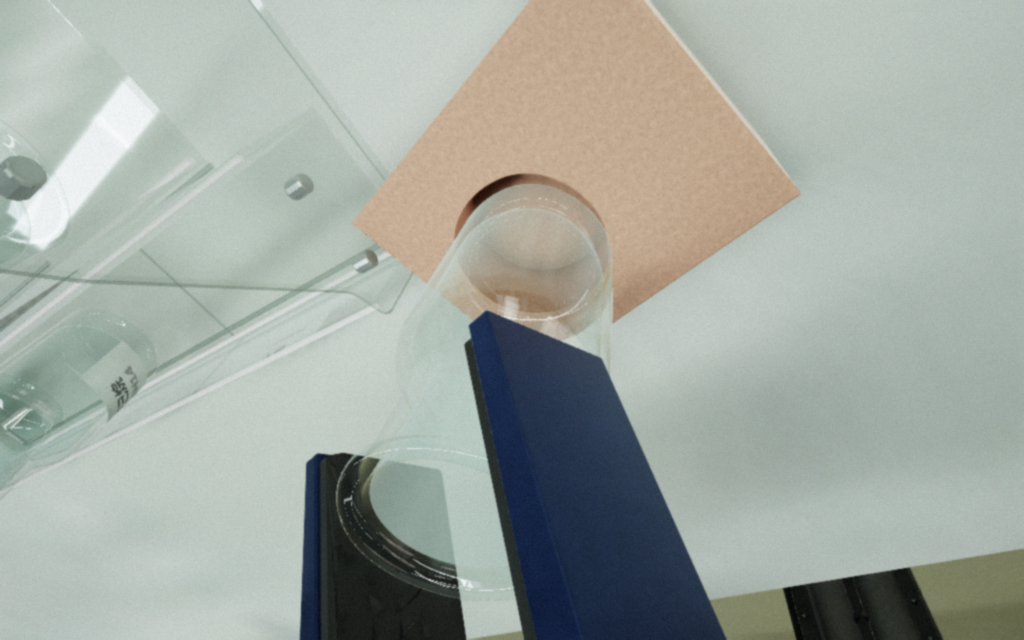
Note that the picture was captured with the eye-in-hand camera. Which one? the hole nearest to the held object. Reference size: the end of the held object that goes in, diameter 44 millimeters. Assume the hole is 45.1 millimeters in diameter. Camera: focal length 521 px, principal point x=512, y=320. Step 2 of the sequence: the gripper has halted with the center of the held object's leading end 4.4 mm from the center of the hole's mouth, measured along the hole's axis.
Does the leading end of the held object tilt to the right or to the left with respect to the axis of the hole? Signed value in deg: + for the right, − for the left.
+2
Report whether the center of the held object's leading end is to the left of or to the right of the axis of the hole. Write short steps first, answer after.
Leading end at x=534, y=257, hole at x=530, y=249
Gap along the axis ≈ 4.4 mm
Pushed straight in, it lands at x=536, y=250
Its miss has a component of 6.4 px to the right
Scale that way ≈ 3.43 px/mm
Offset = 6.4 / 3.43 = 1.9 mm
So: right
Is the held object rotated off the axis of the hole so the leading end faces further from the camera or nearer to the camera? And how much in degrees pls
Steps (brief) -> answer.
If it were straight, the held object would be seen about 31° from end-on
It's seen about 27° from end-on
Its back end leans 31 - 27 = 4° nearer to the camera, so its leading end points further from the camera
So: further, 4°
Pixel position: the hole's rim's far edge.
x=515, y=310
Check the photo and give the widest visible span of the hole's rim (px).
156 px
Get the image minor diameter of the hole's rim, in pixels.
137 px
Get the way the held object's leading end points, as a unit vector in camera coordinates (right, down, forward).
[0.17, -0.54, 0.82]
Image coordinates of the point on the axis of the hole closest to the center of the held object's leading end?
x=528, y=256
